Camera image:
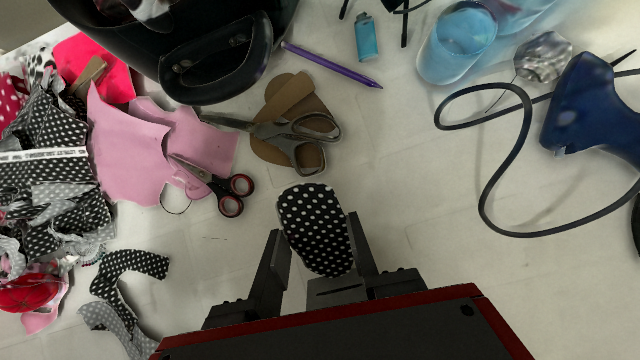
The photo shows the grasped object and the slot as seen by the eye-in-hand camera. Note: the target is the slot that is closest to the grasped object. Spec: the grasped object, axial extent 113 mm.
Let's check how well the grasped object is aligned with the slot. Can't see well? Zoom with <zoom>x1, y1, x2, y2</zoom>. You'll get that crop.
<zoom>200, 150, 410, 360</zoom>
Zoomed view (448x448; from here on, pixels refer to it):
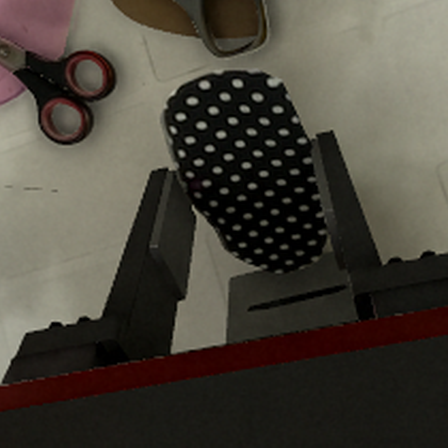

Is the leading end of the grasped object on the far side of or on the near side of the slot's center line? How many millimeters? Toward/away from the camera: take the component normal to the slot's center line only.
Far side, 5.7 mm

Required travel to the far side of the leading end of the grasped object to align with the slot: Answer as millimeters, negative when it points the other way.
-5.7

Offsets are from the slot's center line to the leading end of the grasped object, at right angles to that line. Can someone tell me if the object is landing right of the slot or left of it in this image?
It's landing right of it.

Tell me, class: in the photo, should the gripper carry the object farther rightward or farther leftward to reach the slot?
It should carry it farther leftward.

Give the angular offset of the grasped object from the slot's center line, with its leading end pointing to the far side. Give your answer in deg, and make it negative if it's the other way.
7

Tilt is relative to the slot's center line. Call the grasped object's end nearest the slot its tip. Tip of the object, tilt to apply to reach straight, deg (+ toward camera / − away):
7°

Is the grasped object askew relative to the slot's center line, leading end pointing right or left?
Left

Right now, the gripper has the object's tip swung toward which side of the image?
Left

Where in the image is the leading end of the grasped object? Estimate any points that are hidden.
x=290, y=271

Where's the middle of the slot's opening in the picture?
x=296, y=298

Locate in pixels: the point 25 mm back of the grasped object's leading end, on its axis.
x=276, y=238

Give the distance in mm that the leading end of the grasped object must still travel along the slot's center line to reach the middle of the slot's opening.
10.2 mm

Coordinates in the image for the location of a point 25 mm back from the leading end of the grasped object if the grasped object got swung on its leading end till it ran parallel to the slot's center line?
x=272, y=233
